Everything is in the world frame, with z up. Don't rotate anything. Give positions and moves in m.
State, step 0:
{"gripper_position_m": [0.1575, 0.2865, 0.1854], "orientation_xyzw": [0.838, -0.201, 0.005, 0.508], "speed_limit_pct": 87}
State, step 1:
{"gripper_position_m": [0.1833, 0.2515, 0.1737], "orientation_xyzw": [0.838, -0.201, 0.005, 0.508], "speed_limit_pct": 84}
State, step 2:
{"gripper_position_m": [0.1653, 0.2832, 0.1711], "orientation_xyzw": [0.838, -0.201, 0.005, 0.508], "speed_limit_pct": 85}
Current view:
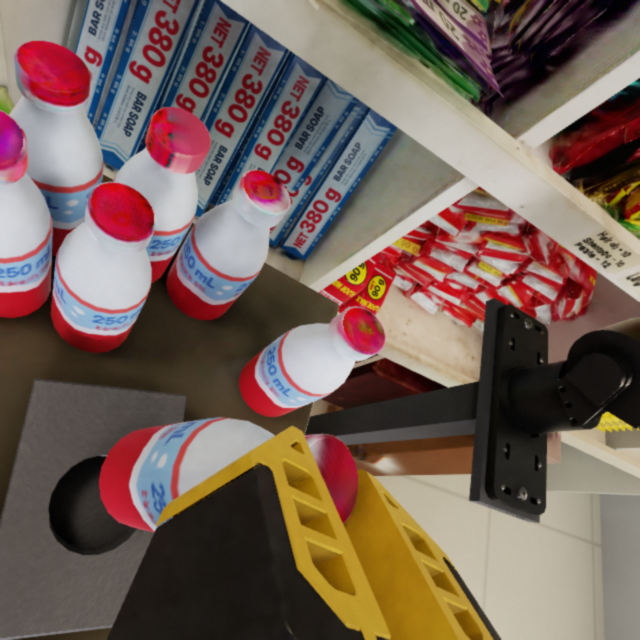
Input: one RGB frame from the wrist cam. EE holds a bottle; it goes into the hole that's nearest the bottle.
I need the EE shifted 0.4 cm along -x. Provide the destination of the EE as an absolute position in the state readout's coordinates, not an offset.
[0.1613, 0.2832, 0.1711]

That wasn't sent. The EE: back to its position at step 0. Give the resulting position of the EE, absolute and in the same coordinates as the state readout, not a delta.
[0.1575, 0.2865, 0.1854]
